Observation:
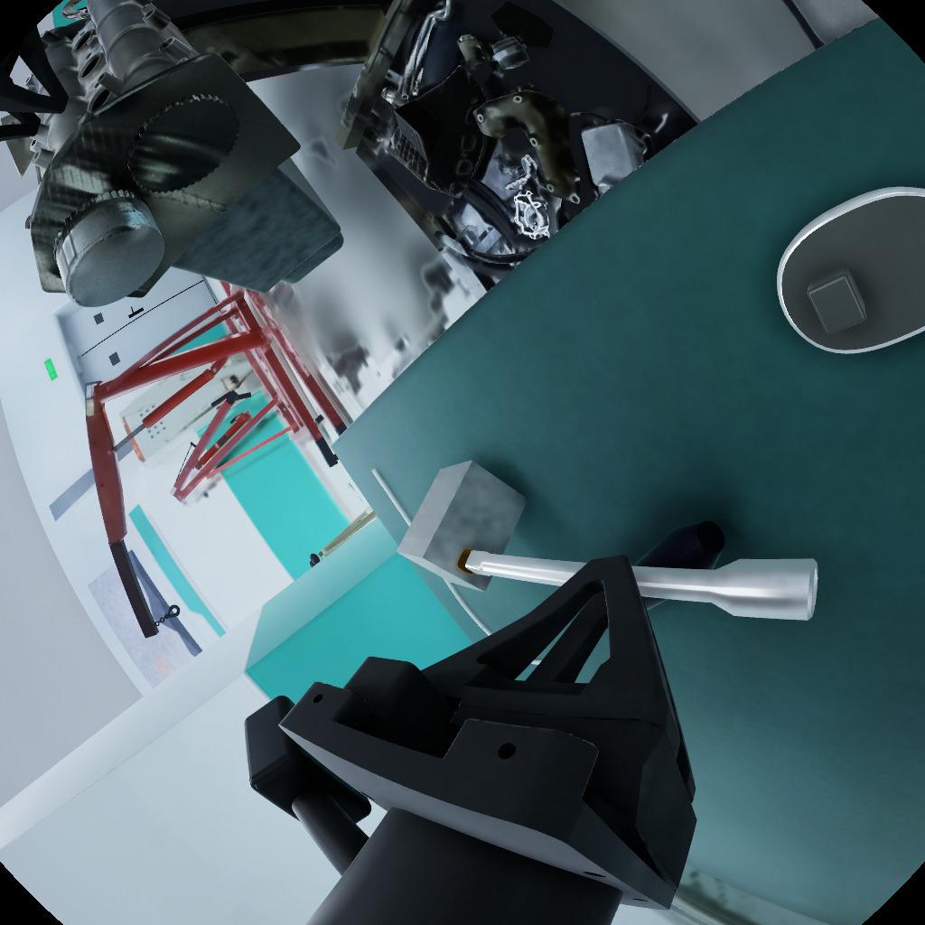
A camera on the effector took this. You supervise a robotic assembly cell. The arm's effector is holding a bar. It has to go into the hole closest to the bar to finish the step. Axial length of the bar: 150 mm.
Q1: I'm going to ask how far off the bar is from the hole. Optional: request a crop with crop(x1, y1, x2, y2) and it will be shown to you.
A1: crop(430, 500, 530, 600)
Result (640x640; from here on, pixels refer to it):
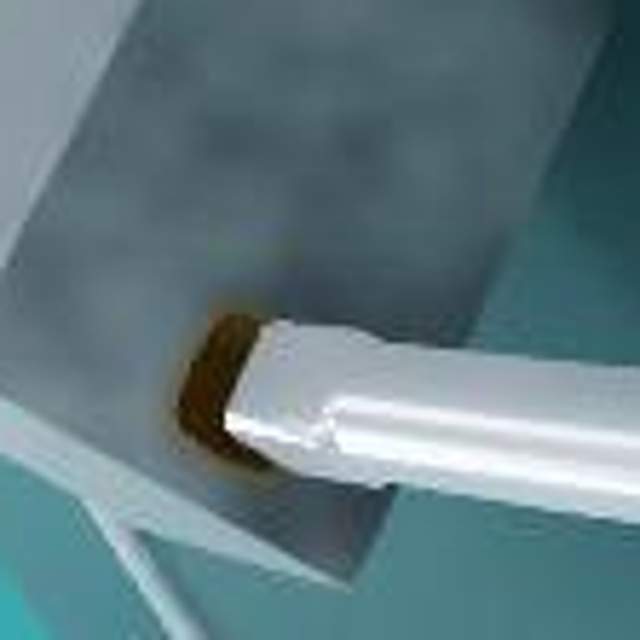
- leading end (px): [278, 396]
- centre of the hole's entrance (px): [249, 392]
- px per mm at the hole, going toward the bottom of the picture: 12.9
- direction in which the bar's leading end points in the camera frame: [-0.59, 0.10, 0.80]
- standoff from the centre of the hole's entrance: 3.2 mm
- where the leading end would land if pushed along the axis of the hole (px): [258, 392]
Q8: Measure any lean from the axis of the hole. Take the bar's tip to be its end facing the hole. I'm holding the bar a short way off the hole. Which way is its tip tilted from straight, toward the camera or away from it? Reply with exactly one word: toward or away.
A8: toward
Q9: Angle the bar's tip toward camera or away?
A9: away
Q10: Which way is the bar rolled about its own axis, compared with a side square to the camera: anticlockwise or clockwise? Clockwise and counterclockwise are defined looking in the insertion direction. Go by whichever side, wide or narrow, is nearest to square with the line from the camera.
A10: clockwise
